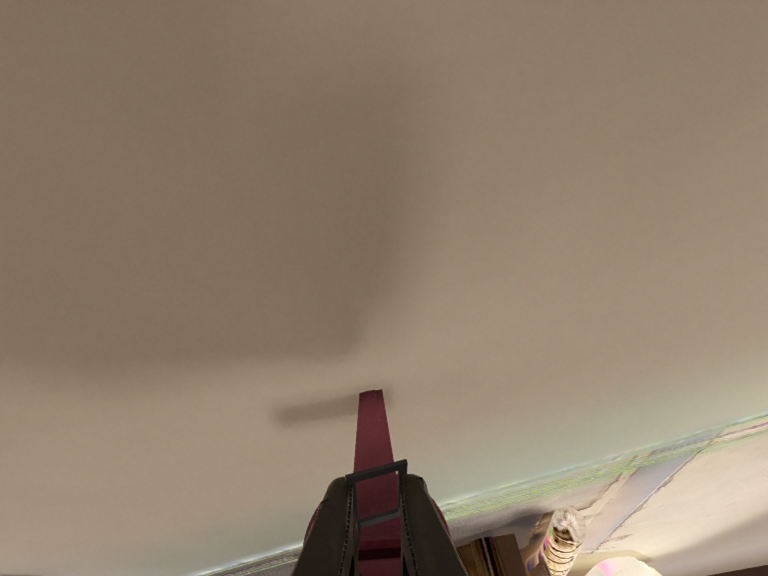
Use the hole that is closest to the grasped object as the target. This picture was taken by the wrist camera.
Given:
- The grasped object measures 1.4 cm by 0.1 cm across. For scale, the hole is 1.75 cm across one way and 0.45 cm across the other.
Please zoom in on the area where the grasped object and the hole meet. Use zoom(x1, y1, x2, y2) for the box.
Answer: zoom(290, 410, 450, 570)
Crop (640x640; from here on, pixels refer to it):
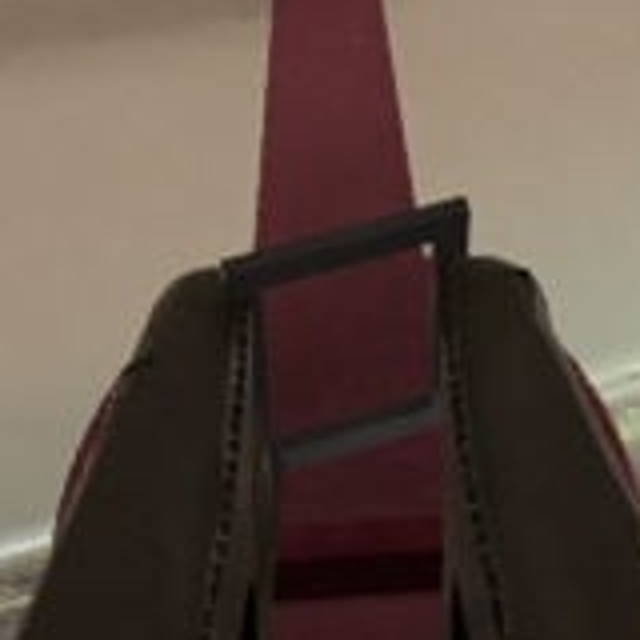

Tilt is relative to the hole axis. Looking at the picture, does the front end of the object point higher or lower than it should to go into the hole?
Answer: lower

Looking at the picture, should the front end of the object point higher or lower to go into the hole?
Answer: higher

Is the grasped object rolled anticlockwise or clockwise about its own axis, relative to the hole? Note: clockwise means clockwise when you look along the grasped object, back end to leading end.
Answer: Anticlockwise

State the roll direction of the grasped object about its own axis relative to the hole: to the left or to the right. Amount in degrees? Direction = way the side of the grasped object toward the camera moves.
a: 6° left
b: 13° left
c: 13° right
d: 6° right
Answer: c

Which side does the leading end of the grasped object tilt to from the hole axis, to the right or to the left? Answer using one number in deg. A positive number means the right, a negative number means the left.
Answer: 1

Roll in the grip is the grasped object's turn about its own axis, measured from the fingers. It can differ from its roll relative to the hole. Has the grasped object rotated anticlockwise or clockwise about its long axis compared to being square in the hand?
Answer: Anticlockwise

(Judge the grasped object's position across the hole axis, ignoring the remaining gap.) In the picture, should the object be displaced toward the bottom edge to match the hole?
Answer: Yes

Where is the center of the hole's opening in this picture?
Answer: (351, 558)

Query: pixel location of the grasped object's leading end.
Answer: (352, 443)

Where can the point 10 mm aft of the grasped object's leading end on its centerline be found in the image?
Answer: (349, 338)

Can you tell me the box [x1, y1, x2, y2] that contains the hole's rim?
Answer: [225, 512, 480, 606]

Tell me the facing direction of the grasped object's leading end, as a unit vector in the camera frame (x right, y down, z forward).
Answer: [0.01, 0.88, 0.47]

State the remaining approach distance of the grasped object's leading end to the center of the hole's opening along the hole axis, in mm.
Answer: Unclear from nearly end-on: about 17 to 31 mm. A side view would help.

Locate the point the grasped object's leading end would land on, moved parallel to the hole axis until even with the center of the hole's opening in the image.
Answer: (353, 527)
